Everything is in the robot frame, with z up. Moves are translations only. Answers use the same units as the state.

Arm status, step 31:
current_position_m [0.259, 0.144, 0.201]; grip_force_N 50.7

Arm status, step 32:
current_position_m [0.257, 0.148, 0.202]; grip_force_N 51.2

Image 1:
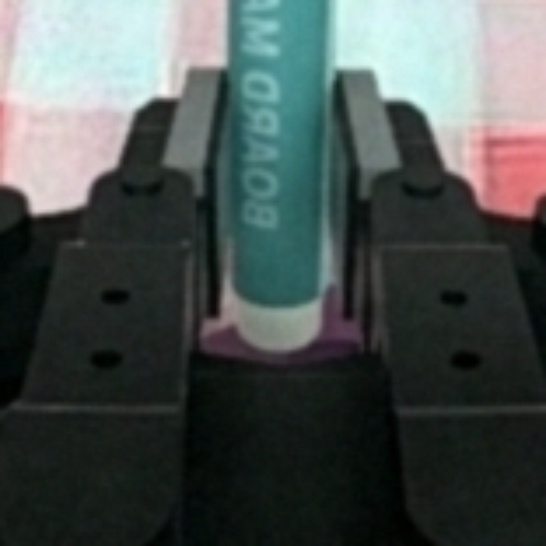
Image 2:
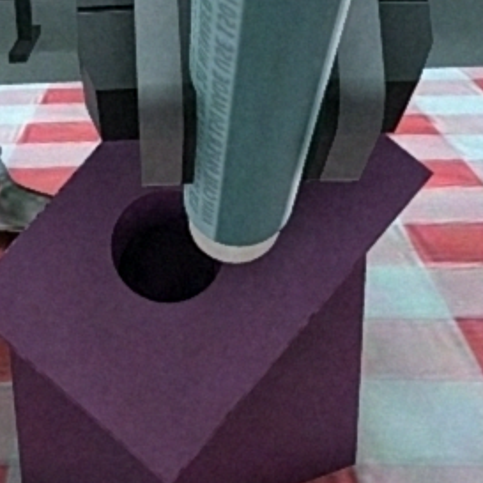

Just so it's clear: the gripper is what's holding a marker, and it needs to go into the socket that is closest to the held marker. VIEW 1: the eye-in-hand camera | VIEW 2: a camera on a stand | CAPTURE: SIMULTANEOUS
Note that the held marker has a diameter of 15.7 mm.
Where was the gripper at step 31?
[0.259, 0.144, 0.201]

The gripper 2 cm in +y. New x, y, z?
[0.257, 0.168, 0.202]
